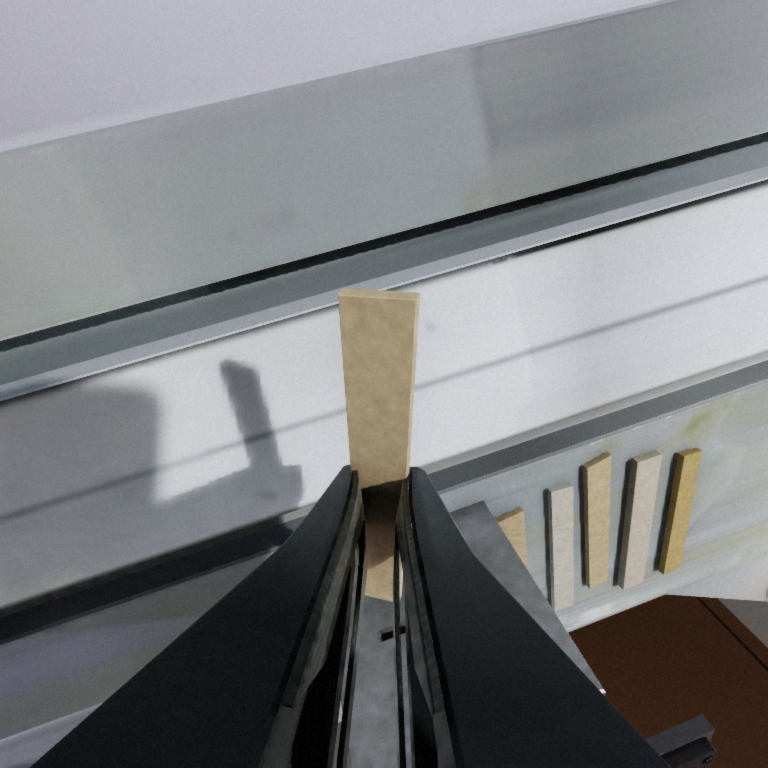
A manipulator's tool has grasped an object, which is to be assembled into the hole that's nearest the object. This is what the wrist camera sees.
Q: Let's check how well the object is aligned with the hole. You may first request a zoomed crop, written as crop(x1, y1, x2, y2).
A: crop(260, 450, 540, 730)
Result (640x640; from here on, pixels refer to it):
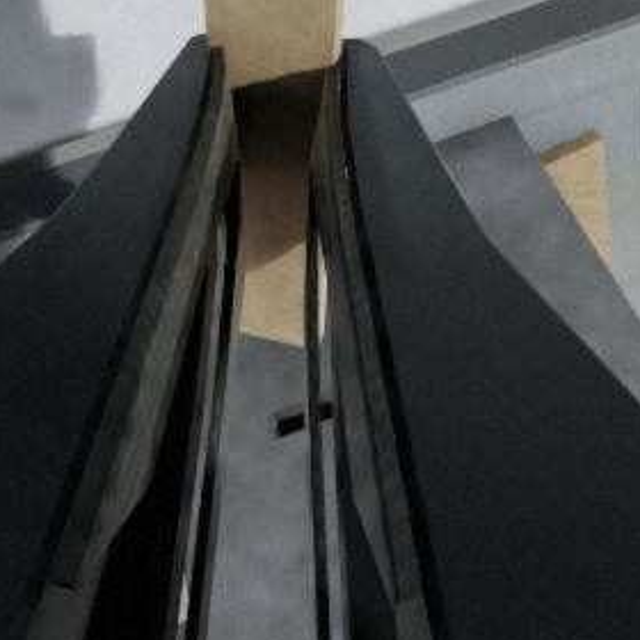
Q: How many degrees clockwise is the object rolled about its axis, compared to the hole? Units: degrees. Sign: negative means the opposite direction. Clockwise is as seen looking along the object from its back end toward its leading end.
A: 31
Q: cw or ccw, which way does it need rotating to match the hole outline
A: ccw
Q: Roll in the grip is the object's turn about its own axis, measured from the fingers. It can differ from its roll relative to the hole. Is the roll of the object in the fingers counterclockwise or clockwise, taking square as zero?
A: Clockwise
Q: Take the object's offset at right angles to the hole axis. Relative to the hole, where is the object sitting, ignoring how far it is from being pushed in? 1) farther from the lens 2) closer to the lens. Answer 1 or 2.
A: 2
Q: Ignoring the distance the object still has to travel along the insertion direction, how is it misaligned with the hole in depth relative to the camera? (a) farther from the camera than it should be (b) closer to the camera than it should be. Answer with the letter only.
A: b
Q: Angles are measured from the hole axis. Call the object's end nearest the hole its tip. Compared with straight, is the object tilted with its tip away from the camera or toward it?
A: It's tilted with its tip away from the camera.
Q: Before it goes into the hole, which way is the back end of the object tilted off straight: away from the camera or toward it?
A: The back end is tilted 8° toward the camera.
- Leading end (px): x=275, y=330
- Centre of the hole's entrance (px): x=316, y=409
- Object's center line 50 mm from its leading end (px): x=270, y=43
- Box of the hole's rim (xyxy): [271, 382, 361, 438]
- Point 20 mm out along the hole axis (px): x=286, y=326
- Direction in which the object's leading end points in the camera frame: [0.01, 0.81, 0.58]
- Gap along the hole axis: 29.0 mm
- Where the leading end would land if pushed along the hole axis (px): x=322, y=456
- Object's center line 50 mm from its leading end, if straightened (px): x=162, y=26
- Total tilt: 13°
